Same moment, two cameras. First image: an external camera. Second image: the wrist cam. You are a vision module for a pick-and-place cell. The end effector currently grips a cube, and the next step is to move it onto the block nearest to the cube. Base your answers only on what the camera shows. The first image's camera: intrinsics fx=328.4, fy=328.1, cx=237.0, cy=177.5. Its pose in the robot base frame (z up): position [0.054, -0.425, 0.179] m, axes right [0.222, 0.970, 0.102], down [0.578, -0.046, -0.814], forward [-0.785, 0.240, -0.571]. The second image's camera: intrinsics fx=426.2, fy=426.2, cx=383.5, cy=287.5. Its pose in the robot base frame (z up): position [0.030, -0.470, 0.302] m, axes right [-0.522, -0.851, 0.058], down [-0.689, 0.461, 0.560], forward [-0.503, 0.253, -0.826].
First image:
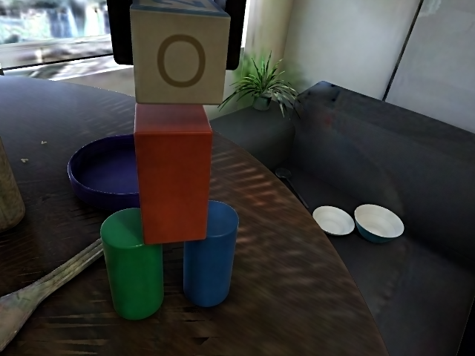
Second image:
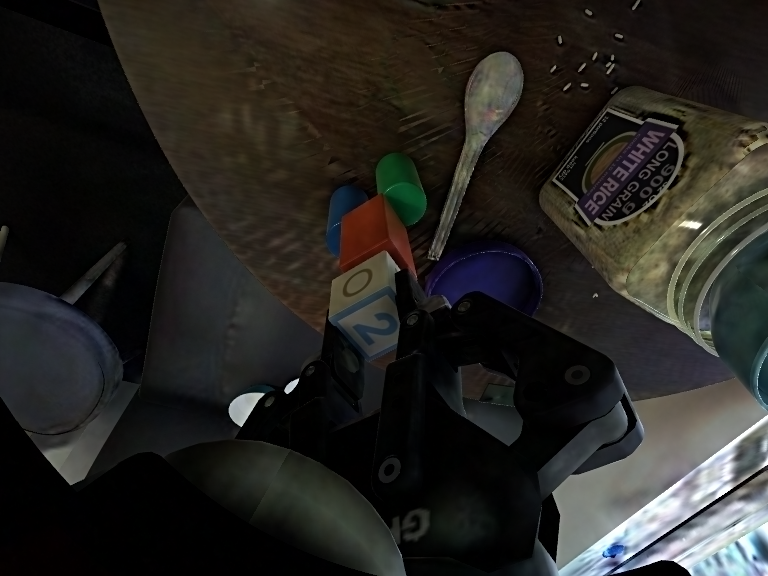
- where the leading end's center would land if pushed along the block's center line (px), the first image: [177, 116]
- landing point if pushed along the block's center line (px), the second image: [374, 274]
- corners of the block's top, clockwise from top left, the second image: [337, 266], [388, 237], [418, 280], [370, 306]
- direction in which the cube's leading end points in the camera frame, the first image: [-0.11, 0.81, 0.57]
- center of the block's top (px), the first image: [172, 115]
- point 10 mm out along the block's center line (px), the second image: [379, 284]
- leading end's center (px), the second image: [375, 286]
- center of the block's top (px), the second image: [378, 273]

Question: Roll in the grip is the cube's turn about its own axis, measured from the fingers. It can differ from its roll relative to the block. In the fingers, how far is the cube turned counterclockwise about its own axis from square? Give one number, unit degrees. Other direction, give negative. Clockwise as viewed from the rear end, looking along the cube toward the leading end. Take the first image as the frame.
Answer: 1
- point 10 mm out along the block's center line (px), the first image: [171, 92]
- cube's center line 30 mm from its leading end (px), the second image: [377, 326]
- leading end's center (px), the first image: [177, 89]
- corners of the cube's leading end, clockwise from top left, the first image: [136, 75], [209, 77], [223, 106], [135, 105]

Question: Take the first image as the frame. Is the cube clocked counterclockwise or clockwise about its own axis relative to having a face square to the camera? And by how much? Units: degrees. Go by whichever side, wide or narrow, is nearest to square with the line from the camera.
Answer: counterclockwise, 5°

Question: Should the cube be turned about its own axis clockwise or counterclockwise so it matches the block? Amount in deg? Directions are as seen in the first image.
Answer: clockwise, 1°
